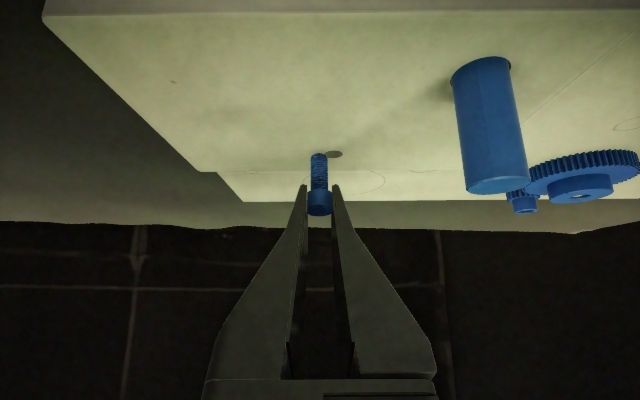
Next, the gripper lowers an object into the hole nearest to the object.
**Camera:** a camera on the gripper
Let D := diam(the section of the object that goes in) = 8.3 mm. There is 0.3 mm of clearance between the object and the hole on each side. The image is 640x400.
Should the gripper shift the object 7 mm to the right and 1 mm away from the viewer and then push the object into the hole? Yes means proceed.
No. Swing the object's tail end 12° away from the viewer, pivoting on its leading end. Then make that move, and guide it straight in.
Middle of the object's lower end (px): (319, 158)
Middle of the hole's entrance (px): (333, 154)
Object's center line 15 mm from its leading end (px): (319, 184)
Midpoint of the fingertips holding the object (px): (320, 194)
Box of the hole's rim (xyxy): [324, 150, 342, 158]
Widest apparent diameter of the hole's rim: 18 px
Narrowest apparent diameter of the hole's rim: 7 px
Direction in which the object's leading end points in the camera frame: [-0.02, -0.89, 0.46]
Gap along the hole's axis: 2 mm
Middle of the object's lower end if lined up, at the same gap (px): (333, 158)
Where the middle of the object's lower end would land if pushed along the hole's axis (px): (319, 153)
